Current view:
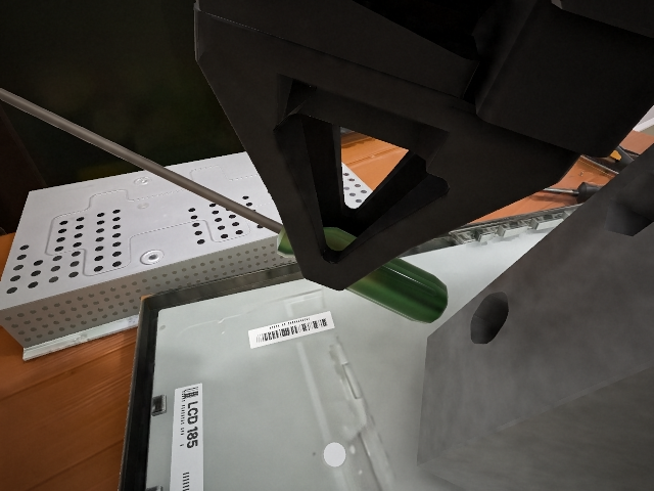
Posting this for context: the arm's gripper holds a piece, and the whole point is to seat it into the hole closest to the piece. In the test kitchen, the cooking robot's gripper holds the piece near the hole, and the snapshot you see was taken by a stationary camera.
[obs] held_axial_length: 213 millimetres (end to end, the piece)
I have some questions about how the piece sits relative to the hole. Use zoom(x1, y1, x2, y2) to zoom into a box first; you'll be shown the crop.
zoom(380, 230, 600, 450)
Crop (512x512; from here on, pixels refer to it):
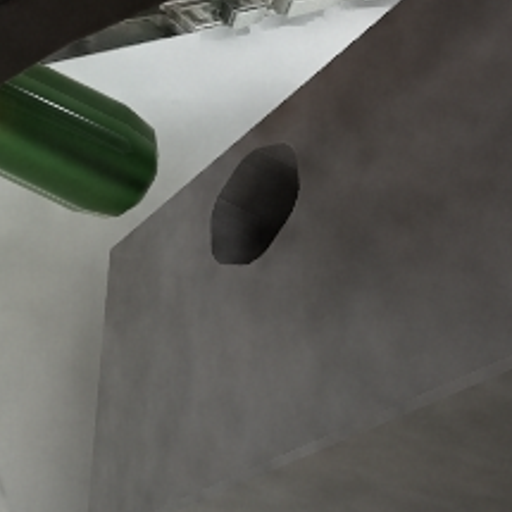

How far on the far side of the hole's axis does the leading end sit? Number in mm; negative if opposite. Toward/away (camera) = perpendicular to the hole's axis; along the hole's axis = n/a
-4

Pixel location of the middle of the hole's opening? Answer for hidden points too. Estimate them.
(251, 203)

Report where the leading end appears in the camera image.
(144, 180)

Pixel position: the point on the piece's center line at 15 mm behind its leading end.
(56, 137)

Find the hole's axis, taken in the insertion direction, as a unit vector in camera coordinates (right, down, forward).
[0.89, 0.45, 0.04]

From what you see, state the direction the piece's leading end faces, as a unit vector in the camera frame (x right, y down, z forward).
[0.90, 0.43, 0.02]

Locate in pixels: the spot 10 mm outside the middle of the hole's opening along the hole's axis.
(196, 176)

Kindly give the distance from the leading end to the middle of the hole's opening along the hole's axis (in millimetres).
19 mm

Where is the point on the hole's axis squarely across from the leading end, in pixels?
(146, 151)

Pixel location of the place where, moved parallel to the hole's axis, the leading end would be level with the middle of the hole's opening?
(253, 234)

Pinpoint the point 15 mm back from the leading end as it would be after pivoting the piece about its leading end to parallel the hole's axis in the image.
(57, 136)
